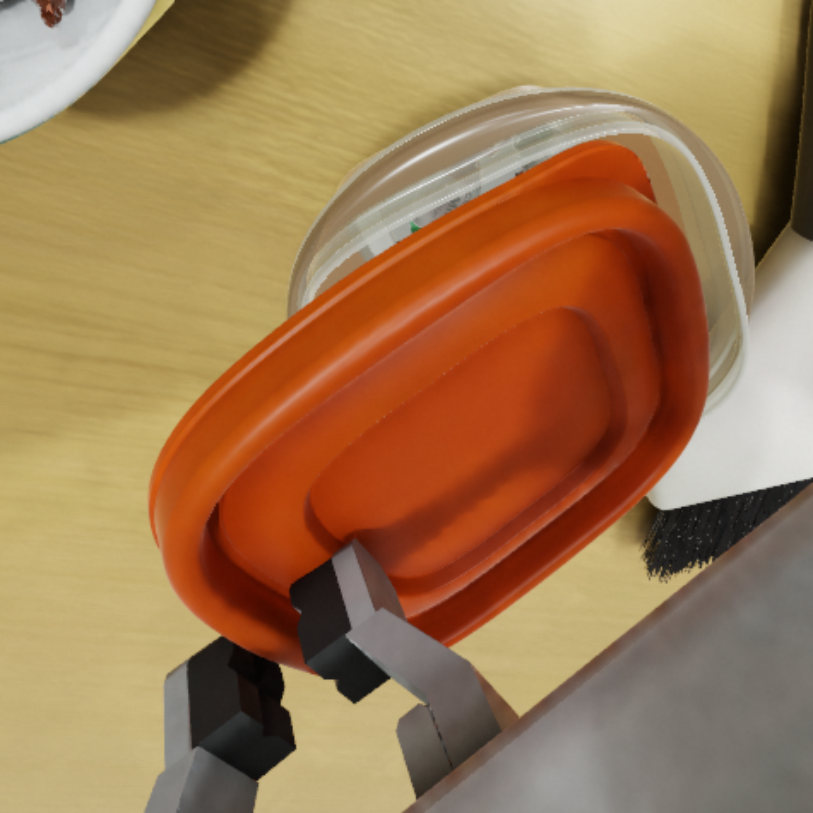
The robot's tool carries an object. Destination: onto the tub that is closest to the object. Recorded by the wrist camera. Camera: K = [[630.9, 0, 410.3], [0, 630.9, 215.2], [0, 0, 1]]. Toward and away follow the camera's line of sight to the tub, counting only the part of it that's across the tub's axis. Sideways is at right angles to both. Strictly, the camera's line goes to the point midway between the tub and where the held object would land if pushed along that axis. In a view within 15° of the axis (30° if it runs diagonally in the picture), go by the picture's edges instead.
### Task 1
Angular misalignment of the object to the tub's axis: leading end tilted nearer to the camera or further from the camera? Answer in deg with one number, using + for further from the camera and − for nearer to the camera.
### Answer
-11
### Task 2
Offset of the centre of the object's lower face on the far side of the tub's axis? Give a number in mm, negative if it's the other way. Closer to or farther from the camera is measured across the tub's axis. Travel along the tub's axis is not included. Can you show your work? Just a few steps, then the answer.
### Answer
Leading end at (472, 427), tub at (543, 352)
Gap along the axis ≈ 24.8 mm
Pushed straight on, it lands at (450, 352)
Its miss has a component of 32.5 px nearer to the camera
Scale that way ≈ 3.05 px/mm
Offset = 32.5 / 3.05 = 10.7 mm
Final answer: -10.7
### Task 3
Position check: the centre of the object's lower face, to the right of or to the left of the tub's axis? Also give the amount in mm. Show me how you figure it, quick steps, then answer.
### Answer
Leading end at (472, 427), tub at (543, 352)
Gap along the axis ≈ 24.8 mm
Pushed straight on, it lands at (450, 352)
Its miss has a component of 86.0 px to the left
Scale that way ≈ 3.99 px/mm
Offset = 86.0 / 3.99 = 21.6 mm
Final answer: 21.6 mm left
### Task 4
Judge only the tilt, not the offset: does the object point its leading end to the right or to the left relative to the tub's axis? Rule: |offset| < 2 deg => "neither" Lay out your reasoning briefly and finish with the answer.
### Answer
Leading end at (472, 427)
10 mm back along its center line: (497, 463)
If it were straight, that would be at (483, 464)
The difference has a component of 13.6 px to the right
At about 4.99 px/mm, that's 13.6 / 4.99 = 2.7 mm
Its back end leans asin(2.7 / 10) = 16° that way, so its leading end points to the left
Final answer: left
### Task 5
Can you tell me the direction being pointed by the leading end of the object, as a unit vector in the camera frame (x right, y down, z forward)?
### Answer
[-0.44, -0.48, 0.76]
